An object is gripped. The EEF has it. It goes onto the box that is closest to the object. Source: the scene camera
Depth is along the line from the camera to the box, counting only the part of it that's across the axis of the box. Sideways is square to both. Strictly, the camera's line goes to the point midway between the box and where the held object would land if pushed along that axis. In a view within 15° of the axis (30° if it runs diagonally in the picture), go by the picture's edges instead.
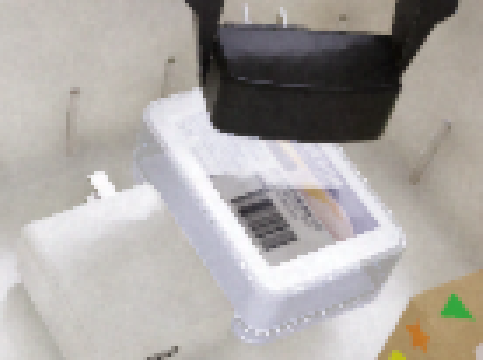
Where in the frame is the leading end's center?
(291, 112)
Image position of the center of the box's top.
(271, 172)
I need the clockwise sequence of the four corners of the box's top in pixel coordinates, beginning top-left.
(135, 105), (275, 61), (418, 244), (267, 301)
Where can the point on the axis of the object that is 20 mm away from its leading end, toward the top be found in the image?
(306, 66)
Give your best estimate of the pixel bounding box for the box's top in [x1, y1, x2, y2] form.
[135, 61, 418, 301]
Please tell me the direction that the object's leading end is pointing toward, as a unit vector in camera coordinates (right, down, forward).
[-0.05, 0.68, 0.73]
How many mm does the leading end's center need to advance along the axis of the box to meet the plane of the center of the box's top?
31.5 mm
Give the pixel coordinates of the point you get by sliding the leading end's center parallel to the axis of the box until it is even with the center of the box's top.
(270, 171)
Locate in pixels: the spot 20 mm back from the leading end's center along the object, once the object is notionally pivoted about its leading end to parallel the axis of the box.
(306, 71)
